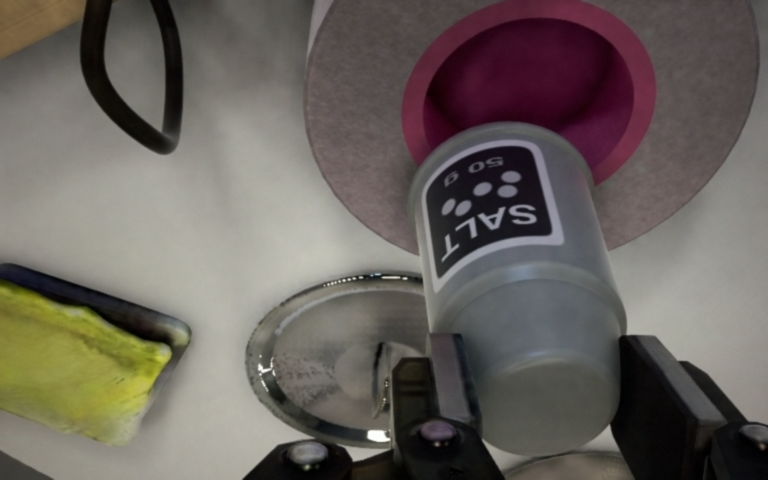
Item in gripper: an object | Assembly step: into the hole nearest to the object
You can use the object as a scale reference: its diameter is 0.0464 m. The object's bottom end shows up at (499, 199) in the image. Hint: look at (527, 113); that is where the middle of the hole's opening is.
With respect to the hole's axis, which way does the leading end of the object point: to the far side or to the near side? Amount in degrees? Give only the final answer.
5.8 degrees to the far side

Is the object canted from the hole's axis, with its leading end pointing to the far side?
yes

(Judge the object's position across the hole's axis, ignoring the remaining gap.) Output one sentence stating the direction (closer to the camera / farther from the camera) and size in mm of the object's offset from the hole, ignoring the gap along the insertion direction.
The object is 21.7 mm farther from the camera.

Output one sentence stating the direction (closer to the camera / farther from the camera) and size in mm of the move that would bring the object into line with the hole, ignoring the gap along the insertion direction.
Move it 21.7 mm closer to the camera.

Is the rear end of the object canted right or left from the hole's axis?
right
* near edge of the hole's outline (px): (511, 20)
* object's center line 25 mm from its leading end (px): (512, 260)
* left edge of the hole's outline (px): (425, 134)
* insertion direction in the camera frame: [0.00, -0.67, 0.74]
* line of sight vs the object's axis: 34.5 degrees
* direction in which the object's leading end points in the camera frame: [-0.01, -0.59, 0.81]
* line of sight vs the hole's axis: 35.1 degrees
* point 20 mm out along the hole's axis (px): (539, 165)
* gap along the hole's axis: 3.5 mm
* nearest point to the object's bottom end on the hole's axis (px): (529, 121)
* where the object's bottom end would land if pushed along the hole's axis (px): (498, 191)
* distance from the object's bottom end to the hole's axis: 24.1 mm
